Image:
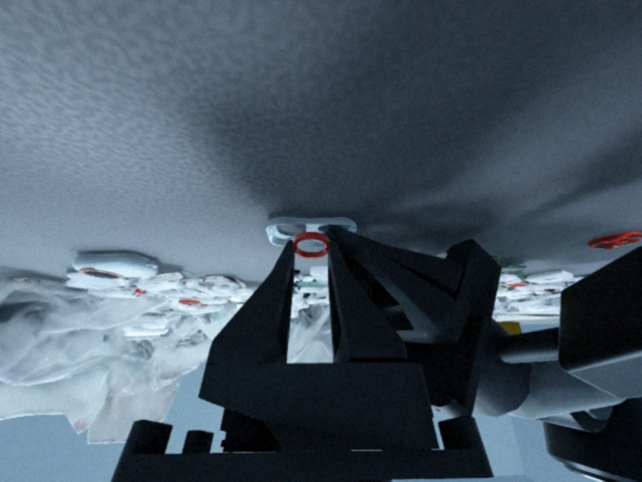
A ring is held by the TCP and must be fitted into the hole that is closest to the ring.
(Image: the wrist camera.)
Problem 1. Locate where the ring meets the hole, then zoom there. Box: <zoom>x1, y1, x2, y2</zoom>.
<zoom>250, 140, 420, 310</zoom>
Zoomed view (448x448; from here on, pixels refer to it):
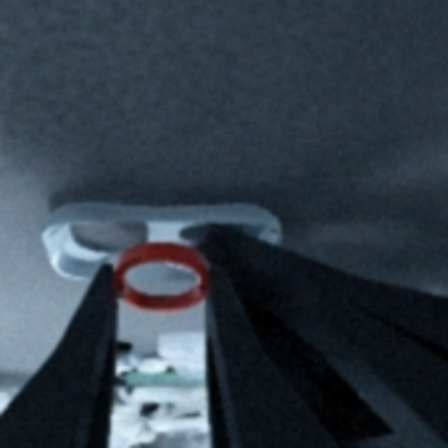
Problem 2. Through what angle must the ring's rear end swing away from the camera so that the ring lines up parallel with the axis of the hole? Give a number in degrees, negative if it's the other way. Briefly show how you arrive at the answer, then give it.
If it were straight, the ring would be seen about 70° from end-on
It's seen about 63° from end-on
Its rear end leans 70 - 63 = 7° towards the camera, so its leading end points away from the camera
Final answer: 7
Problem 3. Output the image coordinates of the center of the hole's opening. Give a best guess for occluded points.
(162, 252)
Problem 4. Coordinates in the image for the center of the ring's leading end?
(161, 271)
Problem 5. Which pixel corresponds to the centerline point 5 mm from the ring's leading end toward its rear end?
(161, 291)
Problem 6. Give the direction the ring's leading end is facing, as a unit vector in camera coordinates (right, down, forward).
[-0.01, -0.88, 0.47]
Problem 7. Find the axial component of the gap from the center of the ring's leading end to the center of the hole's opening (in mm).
5.5 mm
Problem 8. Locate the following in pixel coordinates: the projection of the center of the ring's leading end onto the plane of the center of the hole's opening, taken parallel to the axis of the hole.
(161, 249)
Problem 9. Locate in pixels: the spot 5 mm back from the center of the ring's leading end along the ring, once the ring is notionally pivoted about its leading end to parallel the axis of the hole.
(161, 292)
